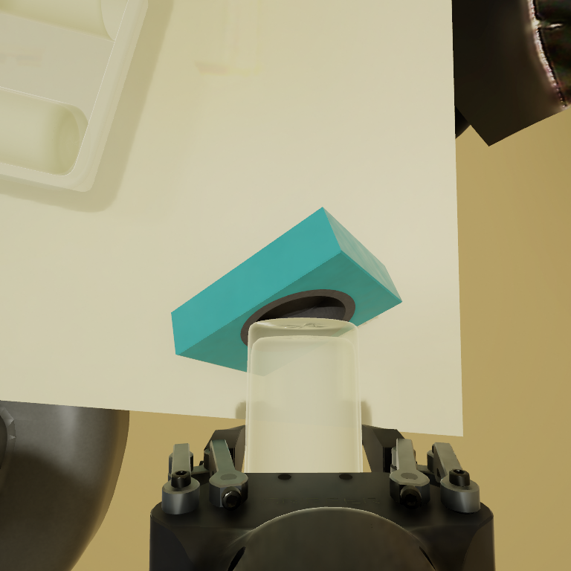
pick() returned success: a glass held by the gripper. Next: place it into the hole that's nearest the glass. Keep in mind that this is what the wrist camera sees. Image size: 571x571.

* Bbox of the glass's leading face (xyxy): [251, 316, 355, 329]
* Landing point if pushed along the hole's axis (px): (296, 304)
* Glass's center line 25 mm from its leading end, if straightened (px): (315, 363)
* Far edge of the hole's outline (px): (305, 342)
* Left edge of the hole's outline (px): (252, 338)
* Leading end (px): (303, 324)
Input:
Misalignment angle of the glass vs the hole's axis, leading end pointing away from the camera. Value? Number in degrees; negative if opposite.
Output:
-19
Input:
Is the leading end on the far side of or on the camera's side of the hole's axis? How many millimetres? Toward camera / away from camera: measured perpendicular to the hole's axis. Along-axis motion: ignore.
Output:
24.8 mm to the camera's side
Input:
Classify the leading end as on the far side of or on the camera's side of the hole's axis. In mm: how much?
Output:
24.8 mm to the camera's side
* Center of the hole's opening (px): (298, 323)
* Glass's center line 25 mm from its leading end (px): (303, 368)
